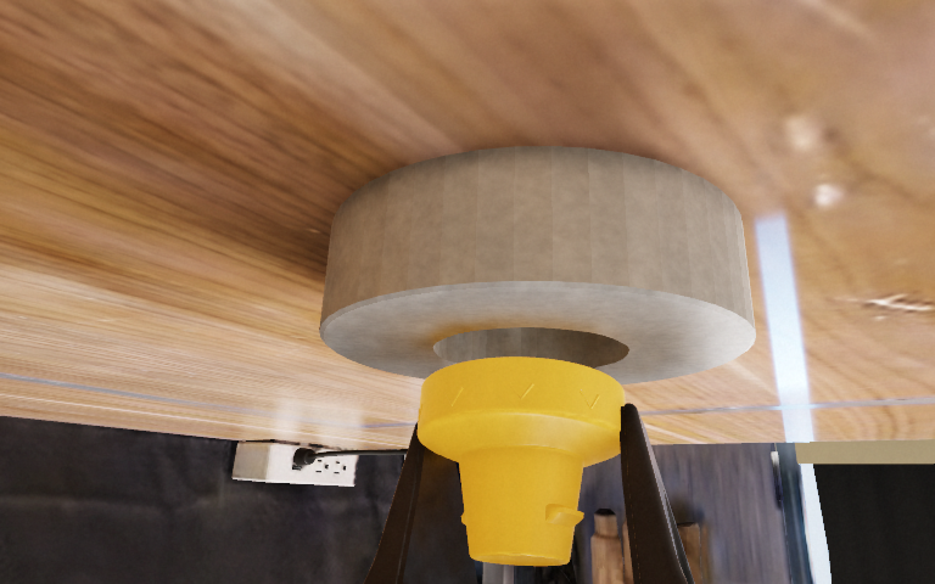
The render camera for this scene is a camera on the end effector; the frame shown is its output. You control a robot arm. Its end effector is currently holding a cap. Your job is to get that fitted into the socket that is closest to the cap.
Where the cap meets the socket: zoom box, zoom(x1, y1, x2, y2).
zoom(290, 124, 750, 584)
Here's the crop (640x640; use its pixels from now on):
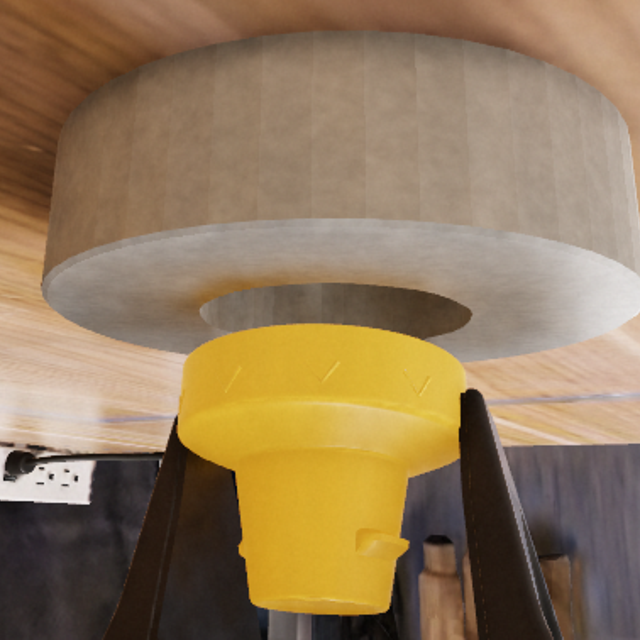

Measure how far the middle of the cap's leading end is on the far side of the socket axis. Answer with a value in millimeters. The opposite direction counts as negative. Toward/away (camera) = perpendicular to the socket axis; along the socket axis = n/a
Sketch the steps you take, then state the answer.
Leading end at (322,378), socket at (333,318)
Gap along the axis ≈ 11.4 mm
Pushed straight in, it lands at (322,301)
Its miss has a component of 16.7 px nearer to the camera
Scale that way ≈ 1.52 px/mm
Offset = 16.7 / 1.52 = 11.0 mm
So: -11.0

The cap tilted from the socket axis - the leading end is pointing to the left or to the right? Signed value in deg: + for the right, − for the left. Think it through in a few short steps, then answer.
Leading end at (322,378)
30 mm back along its center line: (319,602)
If it were straight, that would be at (320,603)
The difference has a component of 1.0 px to the left
At about 7.69 px/mm, that's 1.0 / 7.69 = 0.1 mm
Its tail end leans asin(0.1 / 30) = 0° that way
So: 0

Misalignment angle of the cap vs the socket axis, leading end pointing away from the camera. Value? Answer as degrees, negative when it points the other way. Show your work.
If it were straight, the cap would be seen about 81° from end-on
It's seen about 71° from end-on
Its tail end leans 81 - 71 = 10° nearer to the camera, so its leading end points further from the camera
So: 10

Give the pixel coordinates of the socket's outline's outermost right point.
(471,320)

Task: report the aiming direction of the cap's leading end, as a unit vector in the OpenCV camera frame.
[0.06, -0.87, 0.48]

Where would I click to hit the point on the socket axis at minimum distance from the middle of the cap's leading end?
(333,389)
